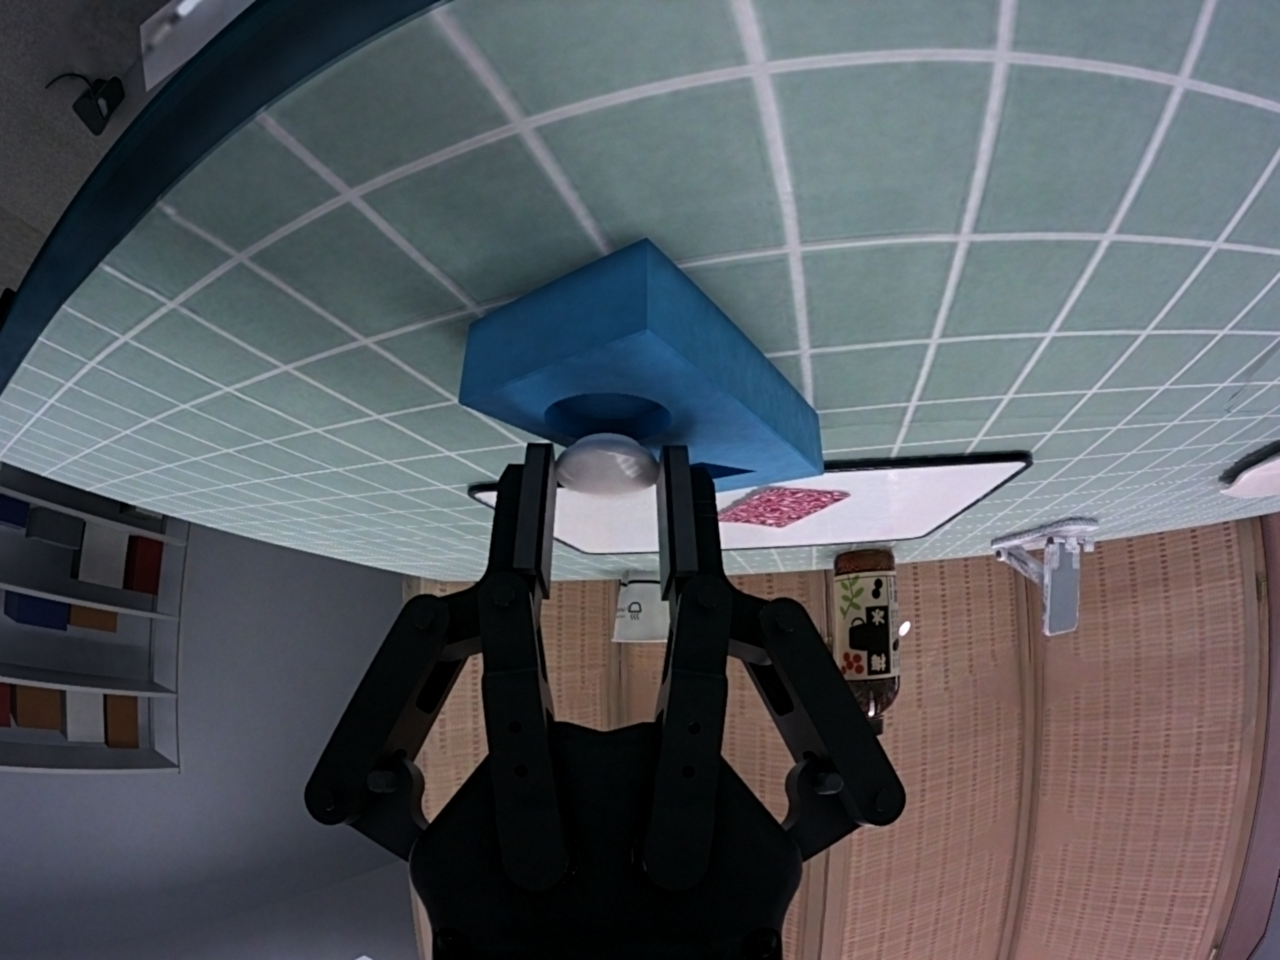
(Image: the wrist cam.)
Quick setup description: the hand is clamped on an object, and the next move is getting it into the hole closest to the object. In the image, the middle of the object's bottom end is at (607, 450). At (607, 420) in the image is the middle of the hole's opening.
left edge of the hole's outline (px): (543, 418)
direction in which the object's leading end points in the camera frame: [-0.01, -0.91, 0.42]
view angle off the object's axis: 61.8°
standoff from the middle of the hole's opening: 2 mm
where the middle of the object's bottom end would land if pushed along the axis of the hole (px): (607, 442)
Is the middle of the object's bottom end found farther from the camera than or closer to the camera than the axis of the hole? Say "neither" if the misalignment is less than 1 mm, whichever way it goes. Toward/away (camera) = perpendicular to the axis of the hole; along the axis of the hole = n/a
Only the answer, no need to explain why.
farther
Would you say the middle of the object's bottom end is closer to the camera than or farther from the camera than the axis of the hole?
farther
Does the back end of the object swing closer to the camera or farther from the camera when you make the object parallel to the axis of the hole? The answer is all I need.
farther
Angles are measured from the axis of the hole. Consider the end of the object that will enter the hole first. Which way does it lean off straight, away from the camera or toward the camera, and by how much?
Away from the camera, 9.0°
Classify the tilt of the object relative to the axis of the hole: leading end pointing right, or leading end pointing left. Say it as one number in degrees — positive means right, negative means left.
-0.4
